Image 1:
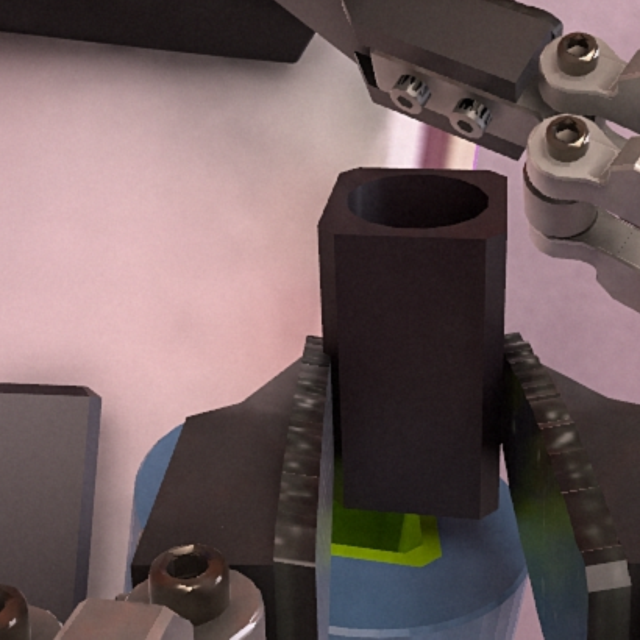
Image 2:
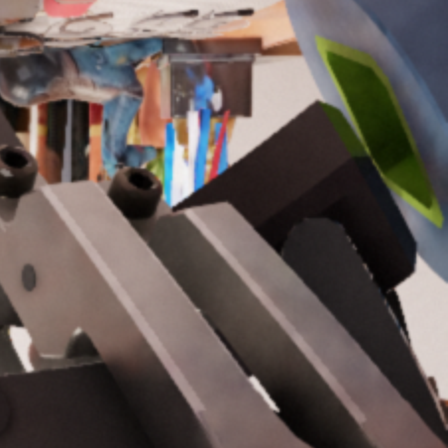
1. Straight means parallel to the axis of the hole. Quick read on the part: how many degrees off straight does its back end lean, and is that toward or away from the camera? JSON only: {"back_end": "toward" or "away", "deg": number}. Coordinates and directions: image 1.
{"back_end": "toward", "deg": 8}

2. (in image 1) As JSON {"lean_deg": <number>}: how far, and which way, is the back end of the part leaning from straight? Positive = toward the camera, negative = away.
{"lean_deg": 8}

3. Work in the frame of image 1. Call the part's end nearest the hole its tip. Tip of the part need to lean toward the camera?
Yes

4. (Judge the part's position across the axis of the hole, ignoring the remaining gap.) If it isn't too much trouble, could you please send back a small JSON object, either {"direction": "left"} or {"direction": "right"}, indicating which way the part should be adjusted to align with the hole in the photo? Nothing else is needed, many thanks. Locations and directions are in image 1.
{"direction": "left"}

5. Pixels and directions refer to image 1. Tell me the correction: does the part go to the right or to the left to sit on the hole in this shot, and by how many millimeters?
To the left, 10.3 millimeters

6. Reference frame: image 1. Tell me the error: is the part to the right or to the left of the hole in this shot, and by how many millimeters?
To the right, 10.3 millimeters

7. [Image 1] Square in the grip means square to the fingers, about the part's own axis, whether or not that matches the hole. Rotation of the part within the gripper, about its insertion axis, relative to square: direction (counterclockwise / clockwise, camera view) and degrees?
clockwise, 8°

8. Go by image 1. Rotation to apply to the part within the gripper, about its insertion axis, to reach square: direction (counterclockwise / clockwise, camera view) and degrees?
counterclockwise, 8°

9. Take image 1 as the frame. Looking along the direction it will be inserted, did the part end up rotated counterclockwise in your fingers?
No

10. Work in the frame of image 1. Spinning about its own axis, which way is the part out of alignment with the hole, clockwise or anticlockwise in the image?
It's out clockwise.

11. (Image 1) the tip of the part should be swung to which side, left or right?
left

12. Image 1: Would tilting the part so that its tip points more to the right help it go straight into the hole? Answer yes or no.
no
